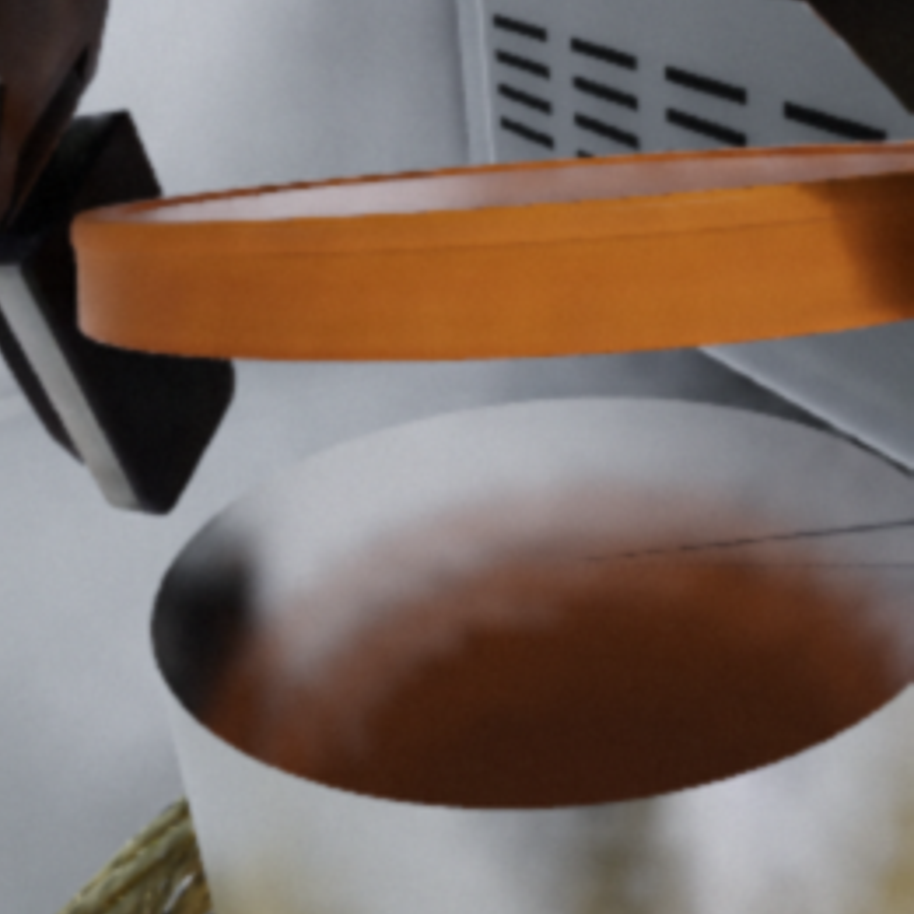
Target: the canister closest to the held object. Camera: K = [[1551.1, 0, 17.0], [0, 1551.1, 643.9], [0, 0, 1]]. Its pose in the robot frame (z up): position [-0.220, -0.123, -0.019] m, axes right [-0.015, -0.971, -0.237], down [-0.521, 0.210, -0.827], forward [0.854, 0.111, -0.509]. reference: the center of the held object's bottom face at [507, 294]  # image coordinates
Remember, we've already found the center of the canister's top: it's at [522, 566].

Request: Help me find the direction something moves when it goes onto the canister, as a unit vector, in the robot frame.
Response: [0.00, 0.00, -1.00]
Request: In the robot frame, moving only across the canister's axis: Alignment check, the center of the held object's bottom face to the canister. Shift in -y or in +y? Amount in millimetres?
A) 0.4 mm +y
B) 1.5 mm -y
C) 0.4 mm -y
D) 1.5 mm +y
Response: D
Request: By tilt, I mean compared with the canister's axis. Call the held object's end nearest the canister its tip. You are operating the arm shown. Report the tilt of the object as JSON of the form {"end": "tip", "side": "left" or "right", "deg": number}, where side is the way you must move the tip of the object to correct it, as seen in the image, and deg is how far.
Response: {"end": "tip", "side": "right", "deg": 5}
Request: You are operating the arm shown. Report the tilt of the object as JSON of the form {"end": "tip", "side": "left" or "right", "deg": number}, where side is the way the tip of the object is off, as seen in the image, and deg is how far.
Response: {"end": "tip", "side": "left", "deg": 5}
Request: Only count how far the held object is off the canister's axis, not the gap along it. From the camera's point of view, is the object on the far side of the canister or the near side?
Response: The far side
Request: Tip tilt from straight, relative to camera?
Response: 15° toward the camera.
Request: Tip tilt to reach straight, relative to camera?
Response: 15° away from the camera.
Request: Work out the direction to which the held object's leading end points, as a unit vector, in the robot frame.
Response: [-0.23, 0.15, -0.96]
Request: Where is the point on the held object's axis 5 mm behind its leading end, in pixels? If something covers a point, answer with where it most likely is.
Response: [508, 236]
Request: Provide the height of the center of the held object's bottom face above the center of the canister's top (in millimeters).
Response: 26.0
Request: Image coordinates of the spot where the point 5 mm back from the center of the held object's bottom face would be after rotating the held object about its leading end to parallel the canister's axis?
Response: [503, 240]
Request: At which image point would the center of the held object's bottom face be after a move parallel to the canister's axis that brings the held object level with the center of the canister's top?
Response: [528, 546]
